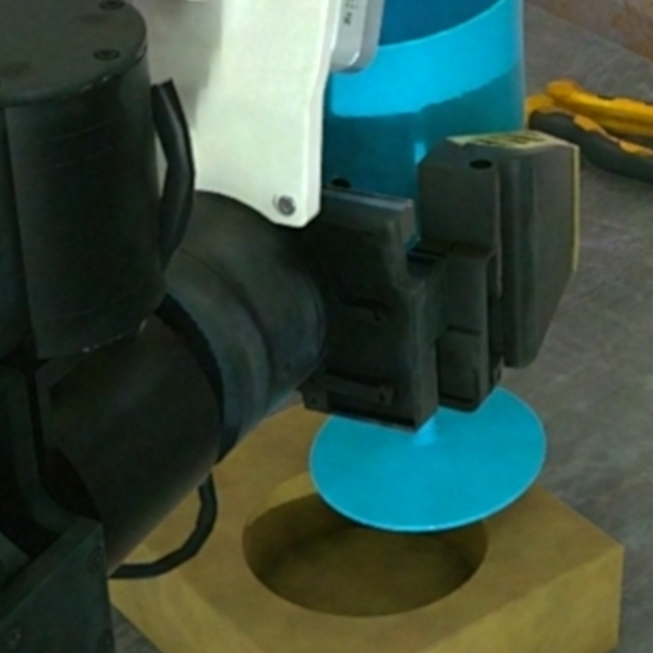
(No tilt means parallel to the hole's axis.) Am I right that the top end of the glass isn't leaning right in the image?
Yes

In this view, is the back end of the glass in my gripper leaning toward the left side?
Yes

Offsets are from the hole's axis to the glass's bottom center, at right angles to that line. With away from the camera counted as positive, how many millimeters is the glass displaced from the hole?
19 mm

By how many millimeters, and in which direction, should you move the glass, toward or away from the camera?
19 mm toward the camera

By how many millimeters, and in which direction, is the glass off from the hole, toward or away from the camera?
19 mm away from the camera

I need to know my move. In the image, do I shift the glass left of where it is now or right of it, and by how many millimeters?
Left of it, 20 mm

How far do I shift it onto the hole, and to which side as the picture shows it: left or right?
20 mm to the left

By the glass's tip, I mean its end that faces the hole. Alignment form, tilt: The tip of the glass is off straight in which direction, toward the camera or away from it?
The tip is off straight by 3° away from the camera.
